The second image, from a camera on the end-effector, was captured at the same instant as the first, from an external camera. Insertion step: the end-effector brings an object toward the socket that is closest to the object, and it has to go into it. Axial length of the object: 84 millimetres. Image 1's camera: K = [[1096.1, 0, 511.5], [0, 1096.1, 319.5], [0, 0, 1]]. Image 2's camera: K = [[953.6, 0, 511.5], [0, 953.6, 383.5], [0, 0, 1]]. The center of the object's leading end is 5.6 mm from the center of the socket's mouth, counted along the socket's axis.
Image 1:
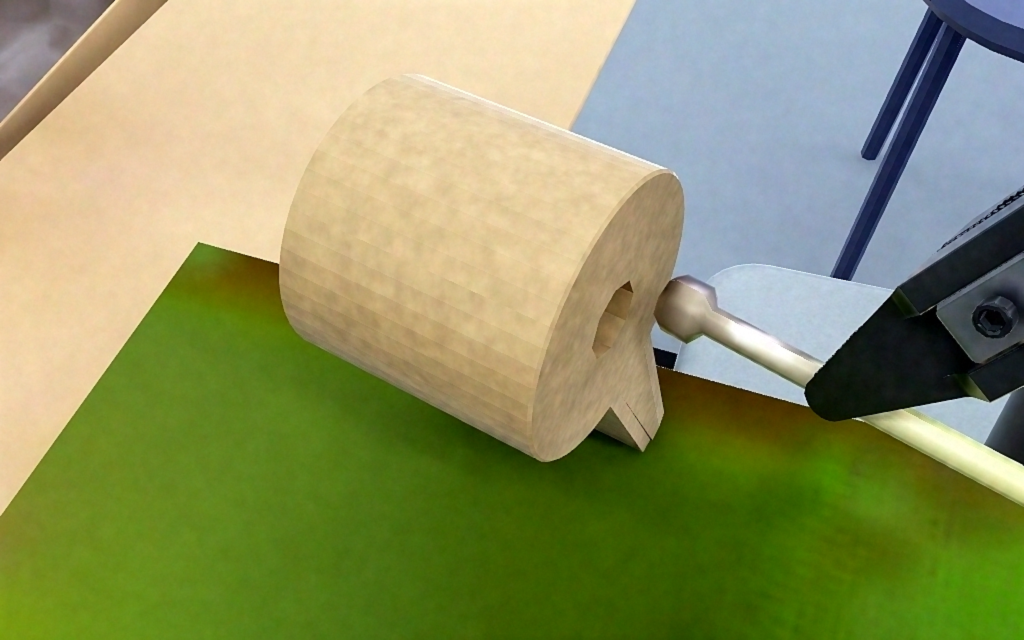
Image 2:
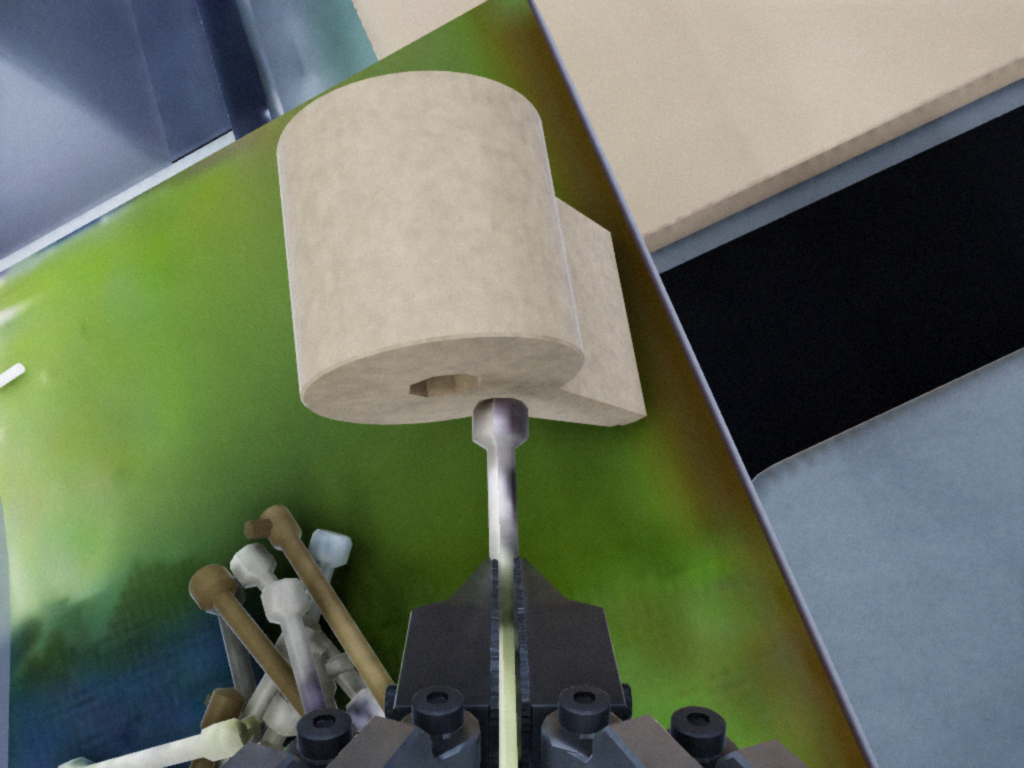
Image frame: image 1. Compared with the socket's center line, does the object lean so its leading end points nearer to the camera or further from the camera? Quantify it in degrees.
further, 5°
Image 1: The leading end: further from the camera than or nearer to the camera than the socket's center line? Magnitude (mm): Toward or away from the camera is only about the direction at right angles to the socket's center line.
further, 6.9 mm
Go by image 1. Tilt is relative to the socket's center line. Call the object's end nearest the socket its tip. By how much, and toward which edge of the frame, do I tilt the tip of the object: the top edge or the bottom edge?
4° toward the bottom edge
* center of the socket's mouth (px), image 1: (613, 320)
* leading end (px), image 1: (667, 298)
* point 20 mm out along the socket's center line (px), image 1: (716, 366)
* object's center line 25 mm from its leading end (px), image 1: (791, 363)
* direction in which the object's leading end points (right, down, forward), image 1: [-0.77, -0.45, 0.44]
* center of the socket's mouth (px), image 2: (445, 385)
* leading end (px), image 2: (499, 403)
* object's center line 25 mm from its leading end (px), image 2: (503, 533)
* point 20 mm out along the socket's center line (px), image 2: (459, 485)
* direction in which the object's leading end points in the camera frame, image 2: [-0.03, -0.96, 0.27]
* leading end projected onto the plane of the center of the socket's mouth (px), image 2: (495, 375)
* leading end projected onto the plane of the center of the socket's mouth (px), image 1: (639, 286)
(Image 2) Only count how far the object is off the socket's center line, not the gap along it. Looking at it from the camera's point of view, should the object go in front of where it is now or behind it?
behind
